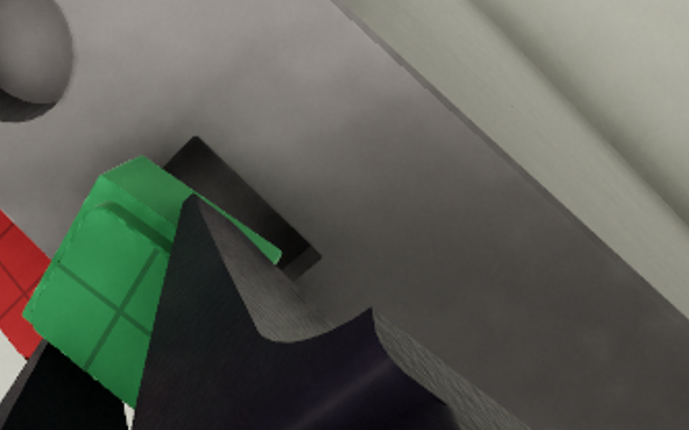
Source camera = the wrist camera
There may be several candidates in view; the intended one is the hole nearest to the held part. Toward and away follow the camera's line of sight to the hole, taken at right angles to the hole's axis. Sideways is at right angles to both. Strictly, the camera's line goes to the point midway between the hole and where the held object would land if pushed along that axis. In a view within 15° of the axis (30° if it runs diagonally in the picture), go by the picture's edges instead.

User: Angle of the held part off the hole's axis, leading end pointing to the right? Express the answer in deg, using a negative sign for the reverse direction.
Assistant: 6
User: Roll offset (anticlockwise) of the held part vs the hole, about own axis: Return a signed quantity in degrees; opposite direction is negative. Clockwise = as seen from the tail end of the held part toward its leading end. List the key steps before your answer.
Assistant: Across its leading end, its midline runs from (102, 219) to (239, 319)
Matched to the hole, that would run from (113, 205) to (227, 333)
So it's rolled about 14° anticlockwise
Final answer: 14
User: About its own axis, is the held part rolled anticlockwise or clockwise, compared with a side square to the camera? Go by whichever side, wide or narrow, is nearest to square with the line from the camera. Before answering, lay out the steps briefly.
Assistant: Across its leading end, its midline runs from (102, 219) to (239, 319)
Square to the camera, that would run from (114, 204) to (225, 334)
So it's rolled about 15° anticlockwise
Final answer: anticlockwise
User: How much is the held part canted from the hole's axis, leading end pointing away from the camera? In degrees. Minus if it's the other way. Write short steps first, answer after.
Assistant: Leading end at (168, 268)
20 mm back along its center line: (129, 303)
If it were straight, that would be at (130, 323)
The difference has a component of 14.1 px nearer to the camera
At about 4.81 px/mm, that's 14.1 / 4.81 = 2.9 mm
Its tail end leans asin(2.9 / 20) = 8° that way, so its leading end points further from the camera
Final answer: 8
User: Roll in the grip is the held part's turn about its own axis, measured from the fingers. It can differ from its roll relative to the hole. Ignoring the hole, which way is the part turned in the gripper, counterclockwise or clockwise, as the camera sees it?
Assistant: It's turned counterclockwise in the gripper.
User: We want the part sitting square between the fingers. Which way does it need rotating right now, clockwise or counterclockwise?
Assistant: It needs rotating clockwise, by 16°.
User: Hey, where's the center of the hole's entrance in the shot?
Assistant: (203, 245)
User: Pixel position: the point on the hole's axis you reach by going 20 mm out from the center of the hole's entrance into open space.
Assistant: (171, 293)
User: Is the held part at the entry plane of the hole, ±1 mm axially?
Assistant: no
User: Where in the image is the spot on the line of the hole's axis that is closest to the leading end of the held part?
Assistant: (181, 278)
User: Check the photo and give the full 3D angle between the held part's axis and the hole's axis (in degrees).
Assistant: 10°
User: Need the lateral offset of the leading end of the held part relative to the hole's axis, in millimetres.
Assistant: 3.0 mm
